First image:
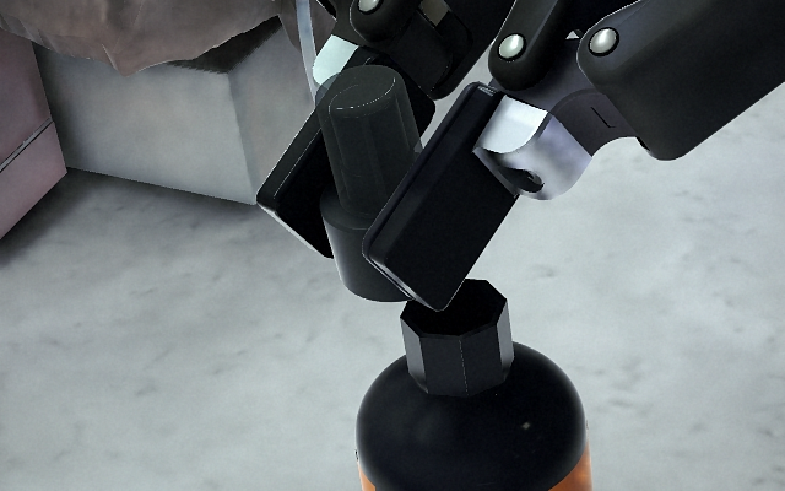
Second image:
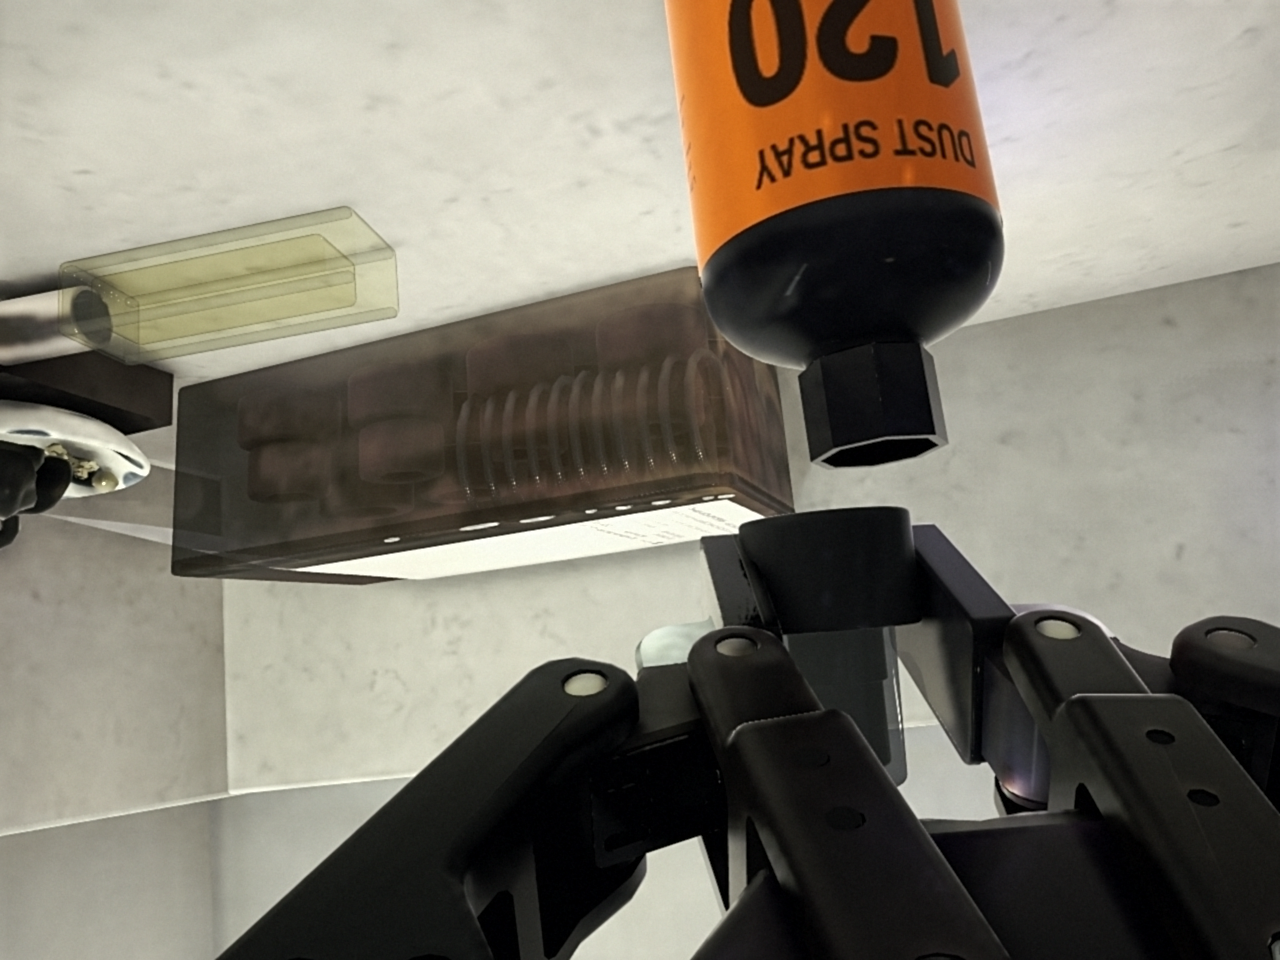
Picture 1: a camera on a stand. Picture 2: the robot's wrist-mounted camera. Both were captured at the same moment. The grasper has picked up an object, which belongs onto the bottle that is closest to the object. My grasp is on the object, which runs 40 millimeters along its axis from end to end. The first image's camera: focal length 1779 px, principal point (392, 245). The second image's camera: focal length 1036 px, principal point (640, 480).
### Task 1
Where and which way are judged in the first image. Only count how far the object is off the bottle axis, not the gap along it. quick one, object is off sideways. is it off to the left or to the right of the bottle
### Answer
to the left
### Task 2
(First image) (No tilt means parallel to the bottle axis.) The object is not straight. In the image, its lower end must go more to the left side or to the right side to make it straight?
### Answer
left
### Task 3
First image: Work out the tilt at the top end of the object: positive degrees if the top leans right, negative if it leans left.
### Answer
-5°
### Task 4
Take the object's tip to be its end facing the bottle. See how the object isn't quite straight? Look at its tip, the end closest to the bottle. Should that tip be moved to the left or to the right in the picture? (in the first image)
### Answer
Left
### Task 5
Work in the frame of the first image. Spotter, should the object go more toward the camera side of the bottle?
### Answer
Yes
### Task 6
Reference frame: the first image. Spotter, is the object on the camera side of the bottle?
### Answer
No
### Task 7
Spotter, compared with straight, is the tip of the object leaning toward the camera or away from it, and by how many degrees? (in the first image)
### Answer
Away from the camera, 2°
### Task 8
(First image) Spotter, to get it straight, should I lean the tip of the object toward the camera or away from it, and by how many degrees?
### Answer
Toward the camera, 2°
